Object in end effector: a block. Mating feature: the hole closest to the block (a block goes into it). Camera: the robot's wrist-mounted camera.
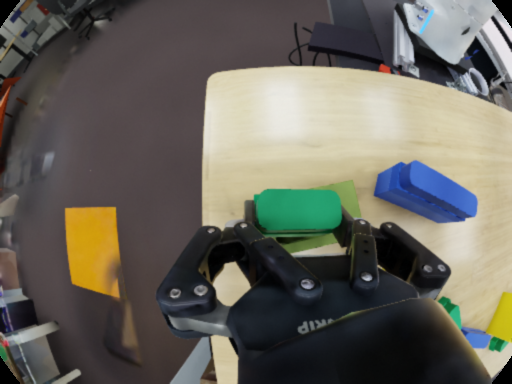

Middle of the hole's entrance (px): [306, 222]
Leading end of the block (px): [285, 220]
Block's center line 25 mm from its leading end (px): [291, 216]
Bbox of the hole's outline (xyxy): [270, 199, 340, 246]
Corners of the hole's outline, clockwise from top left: [270, 212], [333, 199], [340, 231], [277, 246]
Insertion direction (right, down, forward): [0.08, 0.16, 0.98]
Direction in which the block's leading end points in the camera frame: [-0.05, 0.26, 0.96]
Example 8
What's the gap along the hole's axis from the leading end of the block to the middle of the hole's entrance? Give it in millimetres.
Unclear when looking along the axis: probably 0 to 19 mm. A side view would settle it.
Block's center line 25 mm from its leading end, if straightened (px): [287, 219]
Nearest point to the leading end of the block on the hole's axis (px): [307, 222]
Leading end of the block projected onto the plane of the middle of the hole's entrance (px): [285, 220]
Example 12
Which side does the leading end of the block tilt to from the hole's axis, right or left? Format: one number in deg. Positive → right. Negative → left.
-7
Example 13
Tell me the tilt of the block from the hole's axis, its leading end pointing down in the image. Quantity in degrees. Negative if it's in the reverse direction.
6
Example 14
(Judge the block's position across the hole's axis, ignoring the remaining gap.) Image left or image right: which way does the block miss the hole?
Image left
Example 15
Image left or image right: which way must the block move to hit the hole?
Image right
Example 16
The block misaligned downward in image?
No
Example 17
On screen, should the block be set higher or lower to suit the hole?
lower
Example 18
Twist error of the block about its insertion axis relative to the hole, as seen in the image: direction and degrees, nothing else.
clockwise 11°
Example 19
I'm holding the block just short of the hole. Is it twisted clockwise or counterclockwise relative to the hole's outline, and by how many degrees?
Clockwise, 11 degrees.
